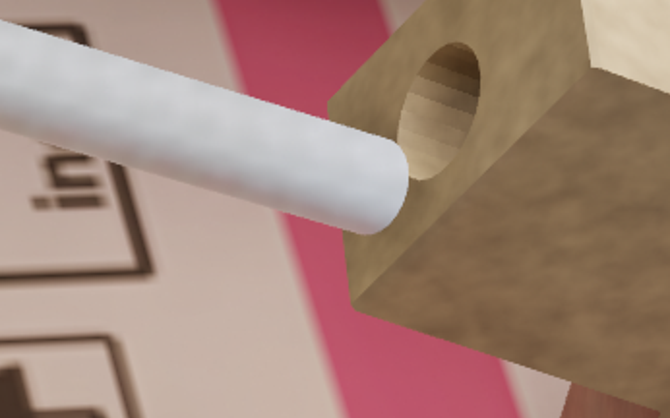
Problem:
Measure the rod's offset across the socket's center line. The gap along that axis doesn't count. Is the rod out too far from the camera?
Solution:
No
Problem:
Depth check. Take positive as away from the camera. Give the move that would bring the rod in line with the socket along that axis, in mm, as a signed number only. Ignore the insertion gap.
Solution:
+5.0
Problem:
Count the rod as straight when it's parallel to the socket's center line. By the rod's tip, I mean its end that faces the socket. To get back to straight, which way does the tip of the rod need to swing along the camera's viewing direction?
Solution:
Toward the camera
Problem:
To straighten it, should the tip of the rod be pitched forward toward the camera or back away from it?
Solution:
The tip should be pitched forward toward the camera.
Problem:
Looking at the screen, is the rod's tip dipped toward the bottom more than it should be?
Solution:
No
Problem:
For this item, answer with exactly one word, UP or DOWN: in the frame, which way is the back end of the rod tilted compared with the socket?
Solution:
DOWN
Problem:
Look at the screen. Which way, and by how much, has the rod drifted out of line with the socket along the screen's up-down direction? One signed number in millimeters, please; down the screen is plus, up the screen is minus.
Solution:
+6.9 mm
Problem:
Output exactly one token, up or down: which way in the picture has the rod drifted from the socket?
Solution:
down
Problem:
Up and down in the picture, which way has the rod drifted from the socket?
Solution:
Down
